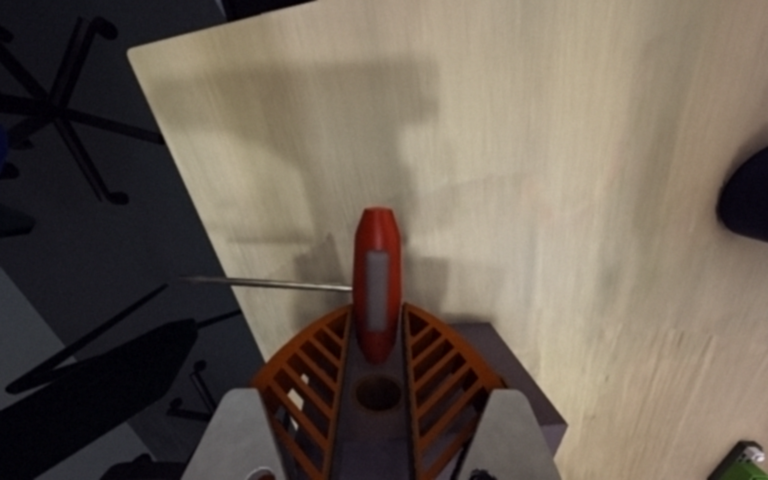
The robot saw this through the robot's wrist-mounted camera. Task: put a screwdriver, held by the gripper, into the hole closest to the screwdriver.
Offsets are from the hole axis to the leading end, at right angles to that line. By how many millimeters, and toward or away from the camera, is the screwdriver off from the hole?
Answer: 9 mm away from the camera.

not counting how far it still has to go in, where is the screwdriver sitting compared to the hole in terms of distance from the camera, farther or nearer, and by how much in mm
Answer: farther, 9 mm

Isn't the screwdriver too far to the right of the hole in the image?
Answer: No
